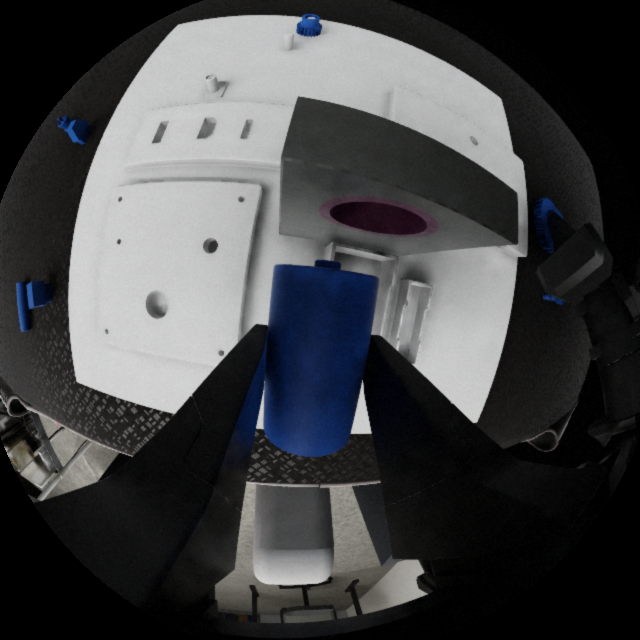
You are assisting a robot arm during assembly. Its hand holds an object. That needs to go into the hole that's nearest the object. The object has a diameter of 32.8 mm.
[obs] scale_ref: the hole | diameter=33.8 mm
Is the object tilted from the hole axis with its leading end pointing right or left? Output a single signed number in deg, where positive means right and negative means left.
-1
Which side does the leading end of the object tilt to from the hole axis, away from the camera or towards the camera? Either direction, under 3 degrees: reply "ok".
ok
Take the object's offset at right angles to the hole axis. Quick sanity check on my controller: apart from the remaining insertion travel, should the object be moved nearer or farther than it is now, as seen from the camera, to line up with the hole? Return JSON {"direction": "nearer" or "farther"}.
{"direction": "farther"}
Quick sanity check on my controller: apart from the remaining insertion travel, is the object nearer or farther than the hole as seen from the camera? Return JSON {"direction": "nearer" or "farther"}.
{"direction": "nearer"}
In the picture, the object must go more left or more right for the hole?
More right
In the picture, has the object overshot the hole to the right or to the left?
It has overshot to the left.
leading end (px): (328, 261)
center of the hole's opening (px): (378, 220)
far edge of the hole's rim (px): (373, 231)
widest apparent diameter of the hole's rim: 99 px
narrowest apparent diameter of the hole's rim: 30 px
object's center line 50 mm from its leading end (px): (309, 405)
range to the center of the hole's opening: 8.4 cm
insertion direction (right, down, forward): [0.15, -0.98, -0.15]
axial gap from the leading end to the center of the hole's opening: 17.6 mm
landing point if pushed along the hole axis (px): (336, 208)
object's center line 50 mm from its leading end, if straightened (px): (305, 406)
